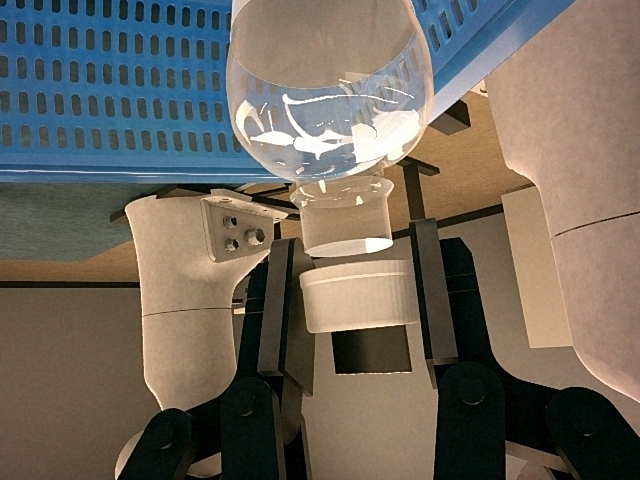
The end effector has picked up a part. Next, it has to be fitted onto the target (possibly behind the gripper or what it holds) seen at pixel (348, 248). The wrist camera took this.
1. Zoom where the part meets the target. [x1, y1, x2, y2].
[250, 160, 460, 370]
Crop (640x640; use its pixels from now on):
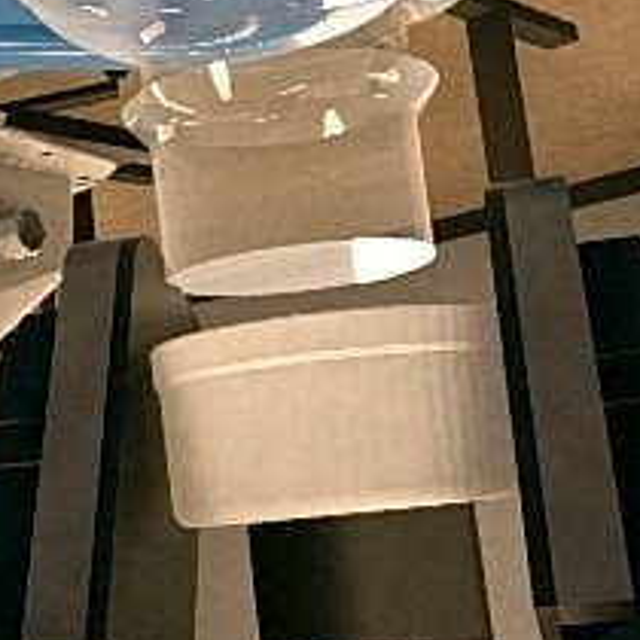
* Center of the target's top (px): (299, 270)
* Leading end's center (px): (327, 335)
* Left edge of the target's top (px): (164, 286)
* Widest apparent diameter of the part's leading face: 358 px
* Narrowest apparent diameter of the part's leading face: 44 px
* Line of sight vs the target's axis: 80°
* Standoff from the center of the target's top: 7.3 mm
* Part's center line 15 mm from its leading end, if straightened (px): (348, 512)
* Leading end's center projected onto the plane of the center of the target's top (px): (316, 252)
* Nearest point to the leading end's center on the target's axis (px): (308, 348)

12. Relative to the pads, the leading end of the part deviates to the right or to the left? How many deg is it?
0°

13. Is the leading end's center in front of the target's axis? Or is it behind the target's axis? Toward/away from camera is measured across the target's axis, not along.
In front
